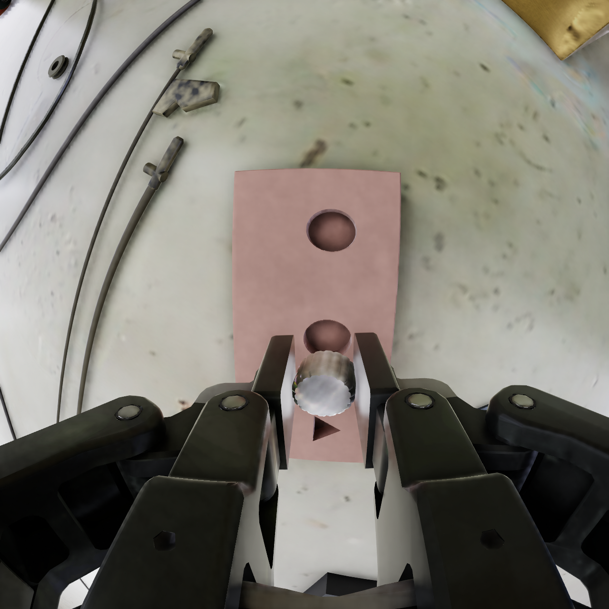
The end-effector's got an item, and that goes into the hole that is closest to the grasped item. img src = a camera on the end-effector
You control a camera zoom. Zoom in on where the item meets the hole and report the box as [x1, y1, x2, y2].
[280, 290, 420, 430]
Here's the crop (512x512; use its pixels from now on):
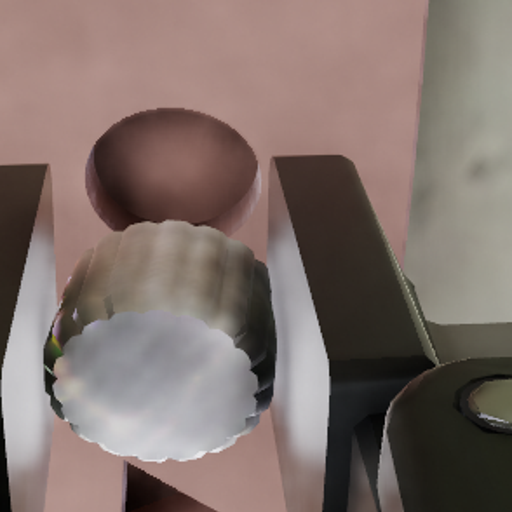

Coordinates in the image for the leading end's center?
[172, 304]

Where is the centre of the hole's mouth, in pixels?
[172, 180]

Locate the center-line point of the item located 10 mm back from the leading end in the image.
[164, 354]

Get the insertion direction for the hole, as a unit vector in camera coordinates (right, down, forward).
[0.11, -0.18, 0.98]

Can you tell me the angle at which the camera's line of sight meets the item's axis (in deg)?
23.9

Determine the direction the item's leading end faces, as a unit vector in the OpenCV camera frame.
[0.13, -0.18, 0.97]

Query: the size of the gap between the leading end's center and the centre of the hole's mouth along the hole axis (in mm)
32.4

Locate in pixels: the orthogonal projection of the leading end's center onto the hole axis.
[158, 288]

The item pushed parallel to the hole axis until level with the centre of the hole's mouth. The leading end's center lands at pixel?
[183, 193]

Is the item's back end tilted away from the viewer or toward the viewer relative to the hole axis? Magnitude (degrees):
0.3° away

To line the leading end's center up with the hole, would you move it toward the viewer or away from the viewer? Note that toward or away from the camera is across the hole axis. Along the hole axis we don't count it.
toward

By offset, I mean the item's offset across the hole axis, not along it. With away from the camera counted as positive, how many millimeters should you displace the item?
-1.3 mm

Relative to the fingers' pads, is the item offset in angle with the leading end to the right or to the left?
right

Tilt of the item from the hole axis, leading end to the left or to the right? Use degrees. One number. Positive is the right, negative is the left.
1.3

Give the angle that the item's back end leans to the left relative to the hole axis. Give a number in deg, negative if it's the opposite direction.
1.3
